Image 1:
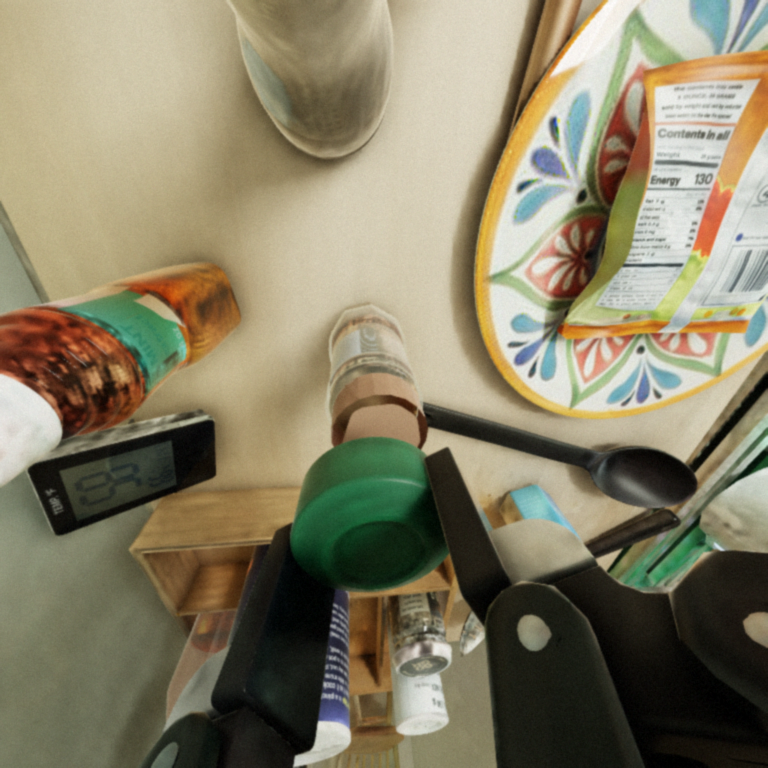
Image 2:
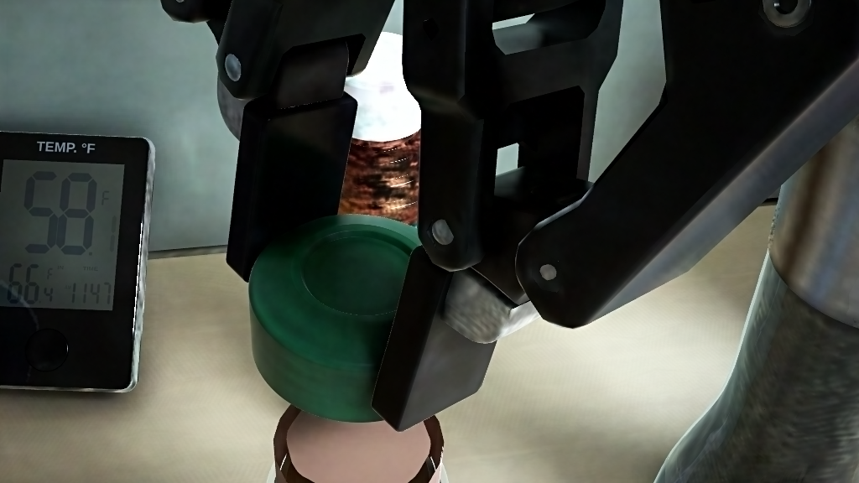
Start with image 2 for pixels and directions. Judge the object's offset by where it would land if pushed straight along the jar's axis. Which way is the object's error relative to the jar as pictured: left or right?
Left
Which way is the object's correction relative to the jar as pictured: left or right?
Right
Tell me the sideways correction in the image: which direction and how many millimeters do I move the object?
Right, 1 mm
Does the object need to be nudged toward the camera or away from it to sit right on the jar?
Toward it
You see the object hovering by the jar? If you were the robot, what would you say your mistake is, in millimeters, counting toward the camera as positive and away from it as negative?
-5 mm
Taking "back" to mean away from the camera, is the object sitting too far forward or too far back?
too far back
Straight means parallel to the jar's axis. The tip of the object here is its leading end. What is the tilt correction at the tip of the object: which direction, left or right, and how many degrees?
Right, 3.6°
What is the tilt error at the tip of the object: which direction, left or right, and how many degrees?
Left, 3.6°
